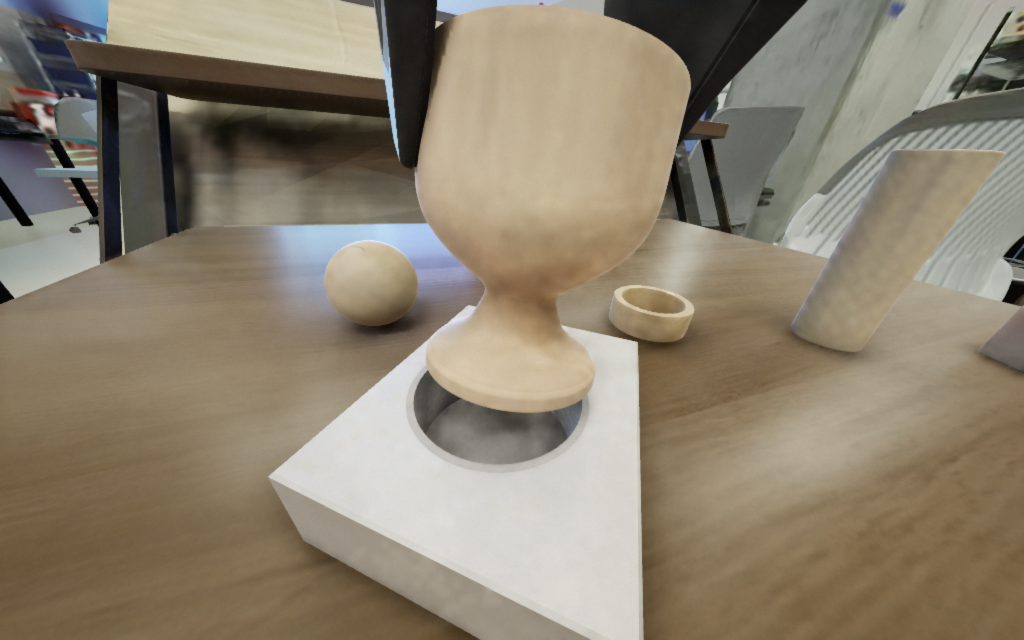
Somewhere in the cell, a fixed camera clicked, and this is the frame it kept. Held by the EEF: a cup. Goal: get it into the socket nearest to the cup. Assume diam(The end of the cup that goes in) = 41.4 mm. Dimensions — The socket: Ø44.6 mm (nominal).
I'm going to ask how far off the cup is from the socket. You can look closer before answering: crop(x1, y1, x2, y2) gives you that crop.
crop(240, 0, 840, 600)
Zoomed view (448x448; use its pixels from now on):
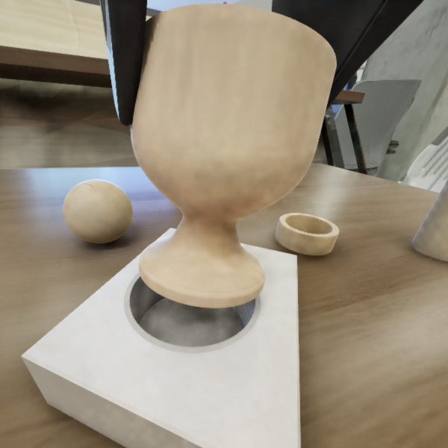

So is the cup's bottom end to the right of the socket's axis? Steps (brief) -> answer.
Bottom at (201, 269), socket at (193, 290)
Gap along the axis ≈ 10.2 mm
Pushed straight in, it lands at (200, 292)
Its miss has a component of 7.0 px to the right
Scale that way ≈ 2.78 px/mm
Offset = 7.0 / 2.78 = 2.5 mm
So: yes

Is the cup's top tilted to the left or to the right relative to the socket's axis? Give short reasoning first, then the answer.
Bottom at (201, 269)
50 mm back along its center line: (228, 99)
If it were straight, that would be at (212, 91)
The difference has a component of 17.9 px to the right
At about 4.1 px/mm, that's 17.9 / 4.1 = 4.4 mm
Its top leans asin(4.4 / 50) = 5° that way, so its bottom points to the left
So: right

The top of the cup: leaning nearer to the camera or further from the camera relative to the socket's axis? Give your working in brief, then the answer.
If it were straight, the cup would be seen about 53° from end-on
It's seen about 63° from end-on
Its top leans 63 - 53 = 10° further from the camera, so its bottom points nearer to the camera
So: further
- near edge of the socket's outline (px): (189, 346)
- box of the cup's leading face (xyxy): [138, 245, 263, 309]
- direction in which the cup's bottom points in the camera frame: [-0.14, 0.93, 0.33]
